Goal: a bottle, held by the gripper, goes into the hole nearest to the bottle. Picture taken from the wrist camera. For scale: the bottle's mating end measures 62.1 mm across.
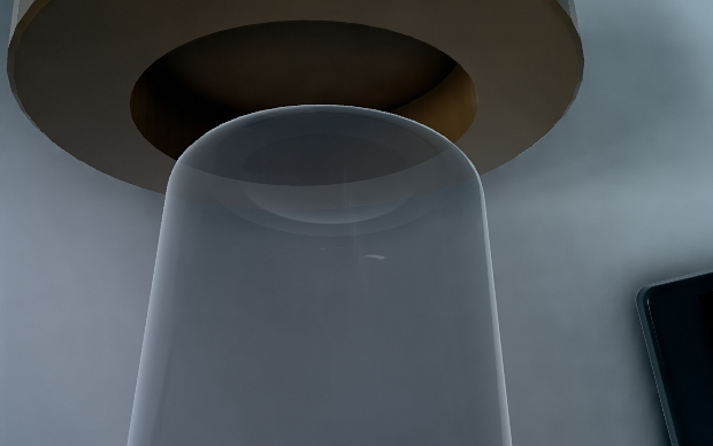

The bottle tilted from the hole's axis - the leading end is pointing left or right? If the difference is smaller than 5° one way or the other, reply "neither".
neither
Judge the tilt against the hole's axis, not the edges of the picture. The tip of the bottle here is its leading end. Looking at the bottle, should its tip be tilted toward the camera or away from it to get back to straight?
toward
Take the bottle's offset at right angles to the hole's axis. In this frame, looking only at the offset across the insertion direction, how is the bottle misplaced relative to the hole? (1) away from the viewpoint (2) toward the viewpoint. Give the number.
1
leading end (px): [328, 184]
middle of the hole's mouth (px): [308, 123]
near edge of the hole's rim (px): [301, 19]
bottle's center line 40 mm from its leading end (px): [324, 380]
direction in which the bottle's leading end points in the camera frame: [-0.01, -0.90, 0.44]
